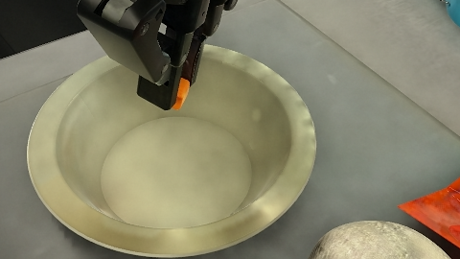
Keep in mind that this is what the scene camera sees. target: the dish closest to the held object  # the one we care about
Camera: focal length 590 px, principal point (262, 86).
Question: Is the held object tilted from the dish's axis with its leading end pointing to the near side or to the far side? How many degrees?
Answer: Far side, 1°
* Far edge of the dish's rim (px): (172, 55)
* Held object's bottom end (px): (167, 97)
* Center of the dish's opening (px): (175, 129)
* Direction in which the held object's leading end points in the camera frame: [-0.16, 0.72, 0.68]
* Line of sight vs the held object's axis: 45°
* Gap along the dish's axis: 9 mm
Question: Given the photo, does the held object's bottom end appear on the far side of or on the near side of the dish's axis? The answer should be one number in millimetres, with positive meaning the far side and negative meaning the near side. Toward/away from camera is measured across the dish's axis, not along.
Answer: 17
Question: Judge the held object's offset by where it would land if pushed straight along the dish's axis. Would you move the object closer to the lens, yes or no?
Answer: Yes
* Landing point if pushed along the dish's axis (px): (167, 108)
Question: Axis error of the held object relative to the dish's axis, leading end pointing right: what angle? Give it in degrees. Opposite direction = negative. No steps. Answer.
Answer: -5
